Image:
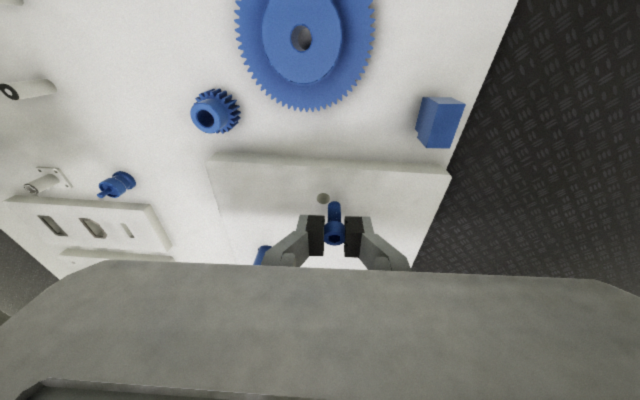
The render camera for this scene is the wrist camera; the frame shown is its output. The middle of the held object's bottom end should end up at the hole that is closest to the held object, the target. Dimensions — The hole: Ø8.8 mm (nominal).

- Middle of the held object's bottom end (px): (334, 205)
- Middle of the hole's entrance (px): (323, 198)
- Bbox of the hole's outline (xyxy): [316, 193, 330, 204]
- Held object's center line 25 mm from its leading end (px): (334, 235)
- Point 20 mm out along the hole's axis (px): (321, 218)
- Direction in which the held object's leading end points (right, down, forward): [0.05, -0.65, 0.76]
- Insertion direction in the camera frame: [0.06, -0.59, 0.81]
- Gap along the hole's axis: 4.8 mm
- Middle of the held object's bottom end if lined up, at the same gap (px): (323, 203)
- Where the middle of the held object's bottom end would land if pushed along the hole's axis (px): (334, 201)

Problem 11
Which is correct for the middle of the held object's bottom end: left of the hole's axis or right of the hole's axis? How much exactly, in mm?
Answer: Right, 7.4 mm

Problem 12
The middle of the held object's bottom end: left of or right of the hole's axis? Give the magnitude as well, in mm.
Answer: Right, 7.4 mm

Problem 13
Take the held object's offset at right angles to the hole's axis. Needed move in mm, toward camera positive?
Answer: 1.4 mm

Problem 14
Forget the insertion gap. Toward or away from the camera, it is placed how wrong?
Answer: Too far away from the camera

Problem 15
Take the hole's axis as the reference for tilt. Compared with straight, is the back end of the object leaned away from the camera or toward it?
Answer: Away from the camera

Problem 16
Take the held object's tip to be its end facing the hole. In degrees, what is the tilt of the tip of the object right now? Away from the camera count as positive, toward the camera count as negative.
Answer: -4.7°
